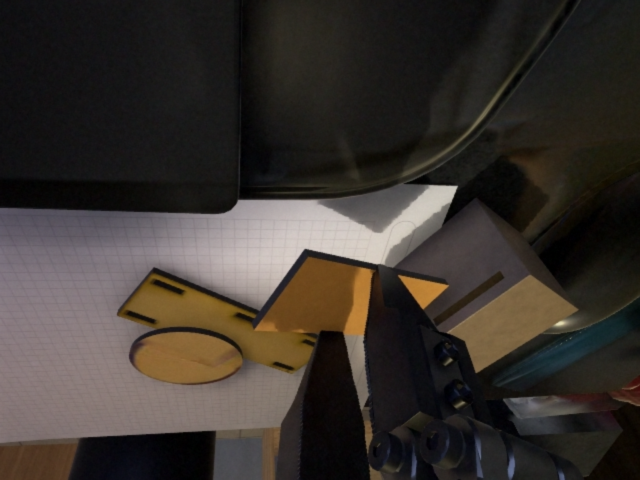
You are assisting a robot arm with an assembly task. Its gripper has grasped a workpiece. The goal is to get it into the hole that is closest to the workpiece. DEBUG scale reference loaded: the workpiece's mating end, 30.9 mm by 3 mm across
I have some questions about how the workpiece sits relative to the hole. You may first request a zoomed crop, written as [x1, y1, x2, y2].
[180, 90, 570, 480]
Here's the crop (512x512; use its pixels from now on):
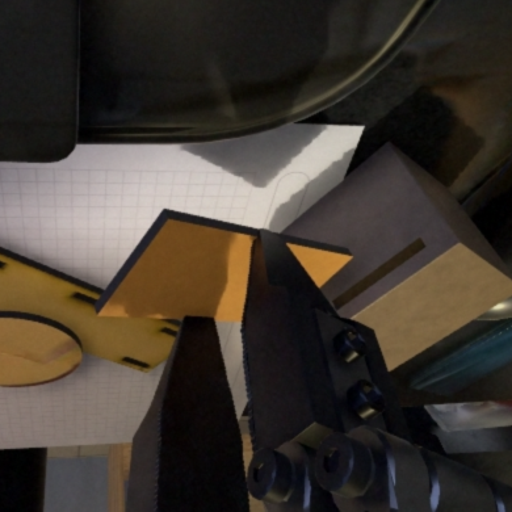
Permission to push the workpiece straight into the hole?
Not yet. Tilt the workpiece's tail end 12 degrees toward the top of the picture and 7 degrees to the far side, pivoting on its leading end. Turn it 2 degrees clockwise, as seen from its tail end. Shift the workpiece 1.14 cm toward the top of the picture and 0.67 cm to the near side. Then push it straight in.
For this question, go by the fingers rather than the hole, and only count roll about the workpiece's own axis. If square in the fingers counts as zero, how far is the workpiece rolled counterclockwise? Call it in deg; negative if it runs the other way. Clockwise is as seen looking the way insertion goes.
+1
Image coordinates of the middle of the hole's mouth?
(376, 275)
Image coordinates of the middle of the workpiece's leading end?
(314, 287)
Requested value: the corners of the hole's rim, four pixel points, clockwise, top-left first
(332, 301), (420, 237), (426, 246), (336, 310)
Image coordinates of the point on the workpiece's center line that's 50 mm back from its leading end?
(172, 269)
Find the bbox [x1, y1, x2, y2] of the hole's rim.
[332, 237, 426, 310]
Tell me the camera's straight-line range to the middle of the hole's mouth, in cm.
16.8 cm
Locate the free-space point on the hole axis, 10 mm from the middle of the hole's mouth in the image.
(355, 262)
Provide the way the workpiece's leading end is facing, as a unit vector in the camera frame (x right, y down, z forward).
[0.78, 0.18, 0.60]
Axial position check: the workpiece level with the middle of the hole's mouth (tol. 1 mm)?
no
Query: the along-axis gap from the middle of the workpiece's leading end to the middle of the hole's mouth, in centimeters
1.21 cm
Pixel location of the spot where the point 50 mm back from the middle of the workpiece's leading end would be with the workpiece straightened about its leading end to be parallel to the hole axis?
(178, 218)
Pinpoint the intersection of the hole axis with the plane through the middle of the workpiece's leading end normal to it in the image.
(350, 260)
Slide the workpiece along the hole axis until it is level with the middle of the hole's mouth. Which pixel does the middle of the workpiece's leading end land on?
(340, 301)
